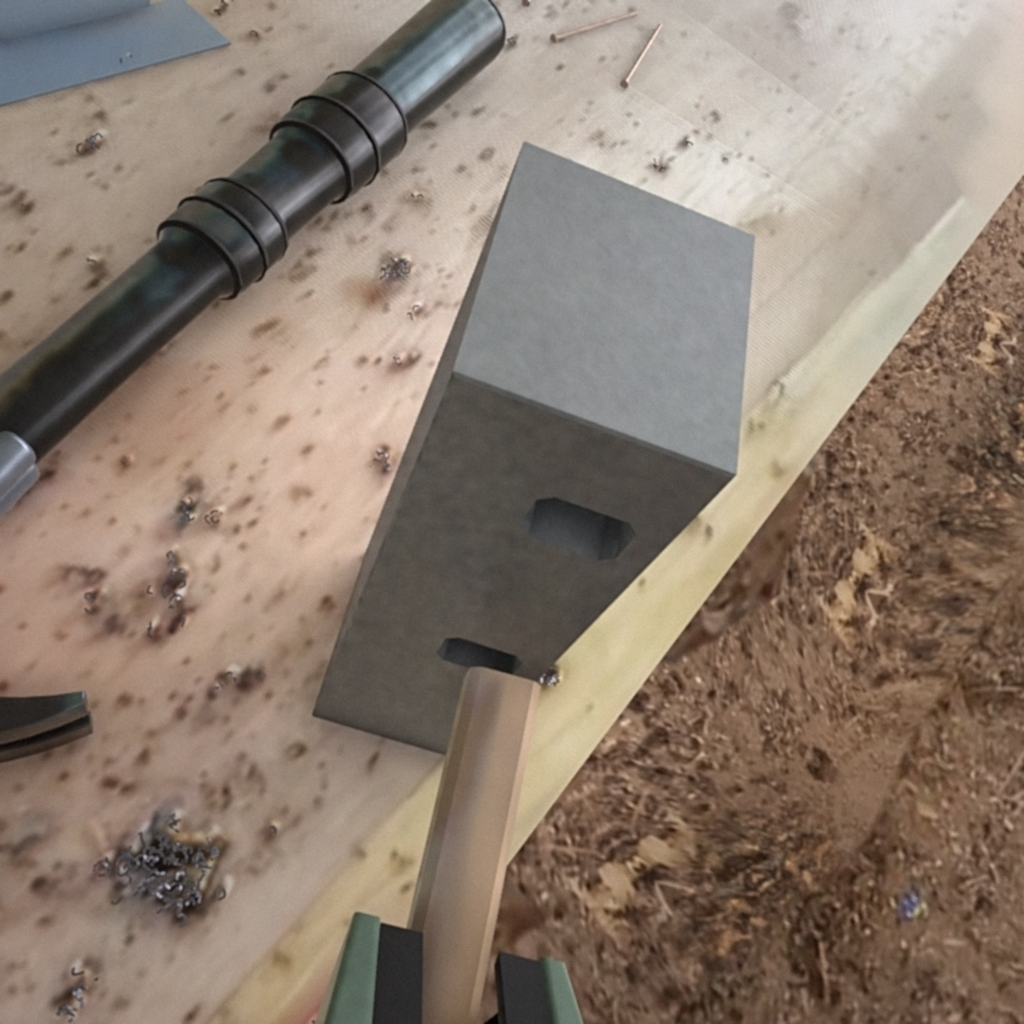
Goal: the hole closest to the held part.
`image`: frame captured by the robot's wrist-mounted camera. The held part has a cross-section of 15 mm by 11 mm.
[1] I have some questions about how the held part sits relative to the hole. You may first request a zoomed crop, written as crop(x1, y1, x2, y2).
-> crop(300, 520, 770, 990)
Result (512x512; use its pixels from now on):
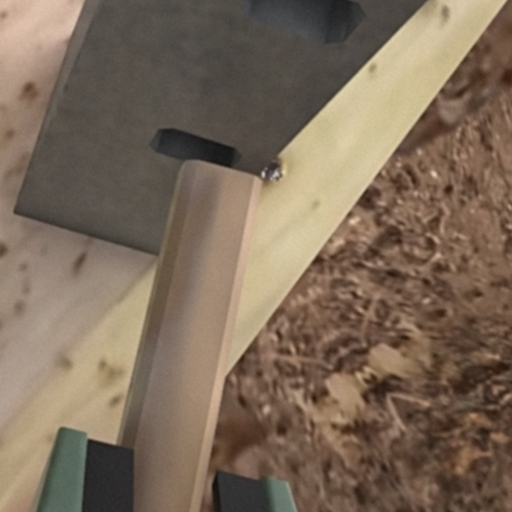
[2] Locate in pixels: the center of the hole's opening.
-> (195, 150)
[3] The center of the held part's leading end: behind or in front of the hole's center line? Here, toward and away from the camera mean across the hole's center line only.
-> in front
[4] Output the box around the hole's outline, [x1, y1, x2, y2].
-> [145, 124, 246, 174]
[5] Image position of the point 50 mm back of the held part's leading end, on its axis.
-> (160, 458)
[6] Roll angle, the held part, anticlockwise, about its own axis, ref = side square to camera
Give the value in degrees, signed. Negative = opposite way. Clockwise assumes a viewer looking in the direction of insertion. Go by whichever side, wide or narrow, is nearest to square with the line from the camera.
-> -9
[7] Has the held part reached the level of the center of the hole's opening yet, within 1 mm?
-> no
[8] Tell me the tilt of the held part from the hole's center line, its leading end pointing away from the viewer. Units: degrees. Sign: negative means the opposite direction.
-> -5
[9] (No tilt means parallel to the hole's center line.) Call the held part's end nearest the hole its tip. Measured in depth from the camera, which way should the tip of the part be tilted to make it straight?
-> Away from the camera
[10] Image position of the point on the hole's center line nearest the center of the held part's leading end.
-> (188, 180)
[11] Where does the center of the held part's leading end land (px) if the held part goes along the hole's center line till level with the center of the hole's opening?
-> (226, 145)
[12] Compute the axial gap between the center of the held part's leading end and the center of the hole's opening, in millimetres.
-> 6.4 mm
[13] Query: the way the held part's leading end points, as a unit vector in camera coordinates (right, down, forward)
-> [0.20, -0.86, 0.47]
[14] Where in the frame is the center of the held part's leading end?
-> (220, 175)
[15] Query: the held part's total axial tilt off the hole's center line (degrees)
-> 5°
